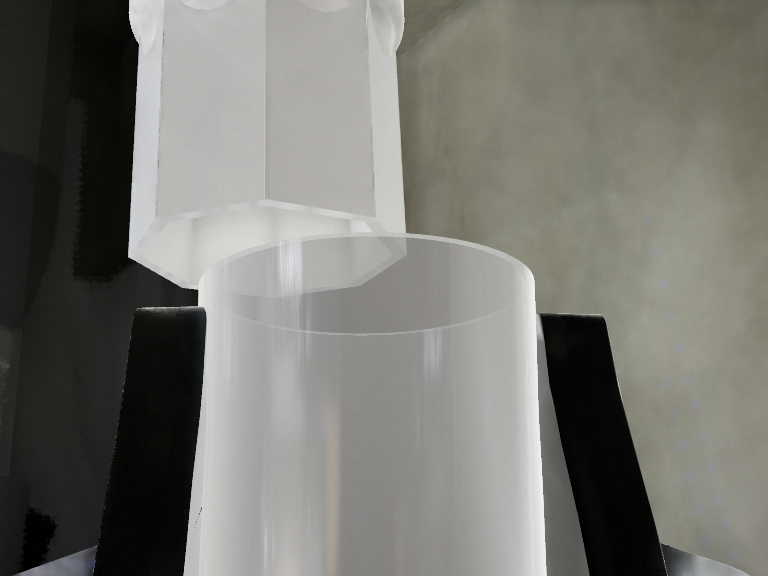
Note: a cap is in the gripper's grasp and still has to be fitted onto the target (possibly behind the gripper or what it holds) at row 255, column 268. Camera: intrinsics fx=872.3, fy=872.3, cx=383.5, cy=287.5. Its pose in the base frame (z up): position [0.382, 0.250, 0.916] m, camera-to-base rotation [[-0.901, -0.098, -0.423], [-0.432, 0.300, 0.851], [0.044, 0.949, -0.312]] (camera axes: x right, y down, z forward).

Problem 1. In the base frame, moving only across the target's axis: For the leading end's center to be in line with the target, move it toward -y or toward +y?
+y
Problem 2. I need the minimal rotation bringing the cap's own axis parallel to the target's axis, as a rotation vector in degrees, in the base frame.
[1, -1, 0]
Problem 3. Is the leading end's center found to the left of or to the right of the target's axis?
Right
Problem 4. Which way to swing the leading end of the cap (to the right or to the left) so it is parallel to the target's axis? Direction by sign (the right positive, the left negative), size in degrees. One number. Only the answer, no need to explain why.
-1
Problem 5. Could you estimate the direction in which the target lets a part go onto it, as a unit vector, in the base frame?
[0.00, 0.00, -1.00]
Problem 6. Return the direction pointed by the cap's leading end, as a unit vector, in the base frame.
[-0.02, -0.01, -1.00]
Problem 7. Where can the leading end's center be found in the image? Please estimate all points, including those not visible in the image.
(367, 293)
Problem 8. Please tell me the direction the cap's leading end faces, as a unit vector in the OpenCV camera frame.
[-0.02, -0.95, 0.31]
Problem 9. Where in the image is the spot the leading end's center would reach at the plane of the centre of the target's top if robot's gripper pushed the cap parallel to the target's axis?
(365, 252)
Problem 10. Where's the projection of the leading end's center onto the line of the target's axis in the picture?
(269, 296)
